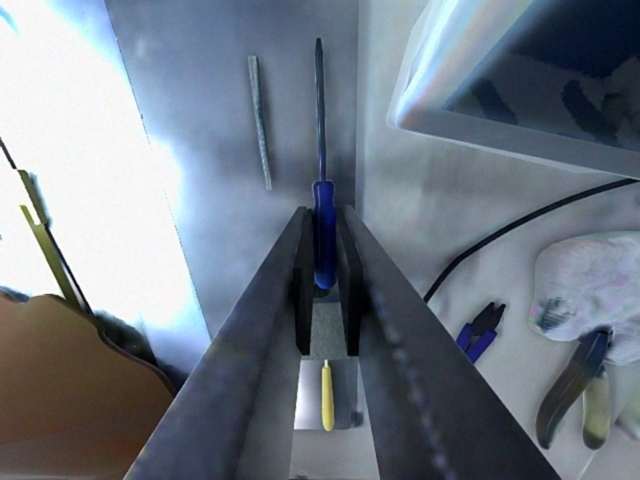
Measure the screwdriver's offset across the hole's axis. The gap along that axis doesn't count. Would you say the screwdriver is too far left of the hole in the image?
No
